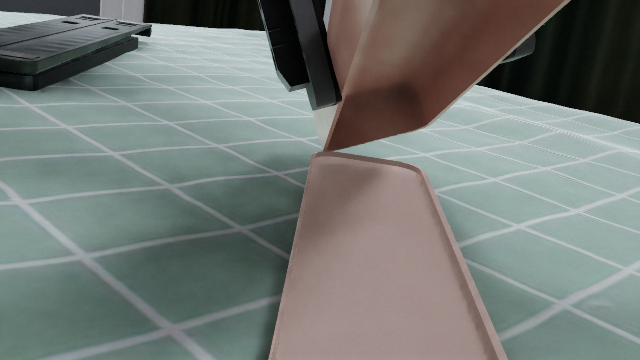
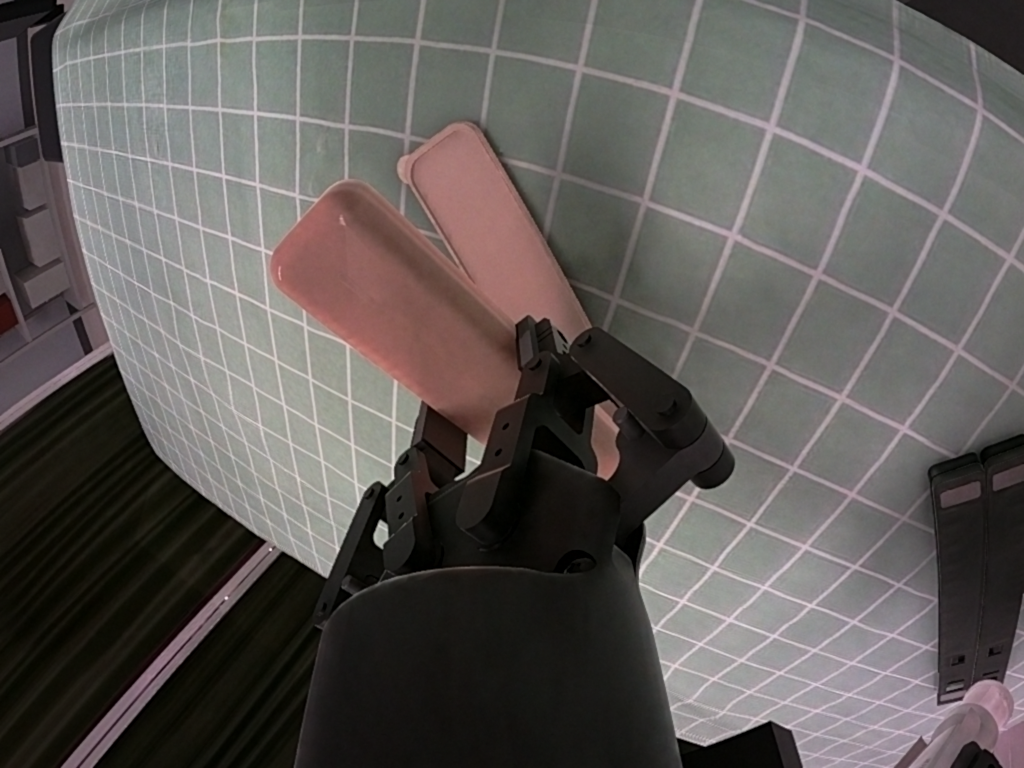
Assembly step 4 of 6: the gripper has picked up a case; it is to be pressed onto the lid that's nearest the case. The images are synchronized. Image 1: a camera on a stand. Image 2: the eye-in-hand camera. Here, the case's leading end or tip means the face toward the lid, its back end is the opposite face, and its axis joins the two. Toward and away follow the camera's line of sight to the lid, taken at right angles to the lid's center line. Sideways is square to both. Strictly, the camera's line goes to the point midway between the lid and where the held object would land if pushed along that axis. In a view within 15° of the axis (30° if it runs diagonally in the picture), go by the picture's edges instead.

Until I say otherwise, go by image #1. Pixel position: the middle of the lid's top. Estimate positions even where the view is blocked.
(383, 244)
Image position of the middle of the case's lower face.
(420, 83)
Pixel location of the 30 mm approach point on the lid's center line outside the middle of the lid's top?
(403, 139)
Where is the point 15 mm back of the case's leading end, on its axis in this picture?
(405, 29)
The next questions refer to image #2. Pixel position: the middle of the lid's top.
(530, 315)
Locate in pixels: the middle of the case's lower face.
(488, 367)
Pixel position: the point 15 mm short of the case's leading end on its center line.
(491, 390)
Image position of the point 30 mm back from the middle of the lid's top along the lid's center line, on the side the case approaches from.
(504, 344)
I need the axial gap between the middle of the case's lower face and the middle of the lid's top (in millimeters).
45
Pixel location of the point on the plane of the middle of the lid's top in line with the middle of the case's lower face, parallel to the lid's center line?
(530, 321)
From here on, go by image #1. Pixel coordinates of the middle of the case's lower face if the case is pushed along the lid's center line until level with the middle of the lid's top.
(390, 241)
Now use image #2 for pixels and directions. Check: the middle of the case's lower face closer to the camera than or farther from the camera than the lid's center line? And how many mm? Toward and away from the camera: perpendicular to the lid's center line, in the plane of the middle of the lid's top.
3 mm farther
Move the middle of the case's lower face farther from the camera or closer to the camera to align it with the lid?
Closer
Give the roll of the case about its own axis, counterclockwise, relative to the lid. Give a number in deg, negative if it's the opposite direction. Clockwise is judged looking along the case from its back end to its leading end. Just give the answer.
6
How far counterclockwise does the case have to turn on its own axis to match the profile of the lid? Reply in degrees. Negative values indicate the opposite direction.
-6
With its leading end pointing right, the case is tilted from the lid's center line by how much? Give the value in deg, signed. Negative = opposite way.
-28
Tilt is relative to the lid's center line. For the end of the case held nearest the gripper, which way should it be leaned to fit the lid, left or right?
left
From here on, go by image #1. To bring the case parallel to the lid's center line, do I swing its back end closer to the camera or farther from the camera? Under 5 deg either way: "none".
Closer
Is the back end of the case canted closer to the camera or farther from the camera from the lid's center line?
Farther
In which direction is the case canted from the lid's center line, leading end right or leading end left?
Right
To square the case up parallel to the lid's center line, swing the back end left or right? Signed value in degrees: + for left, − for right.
-26
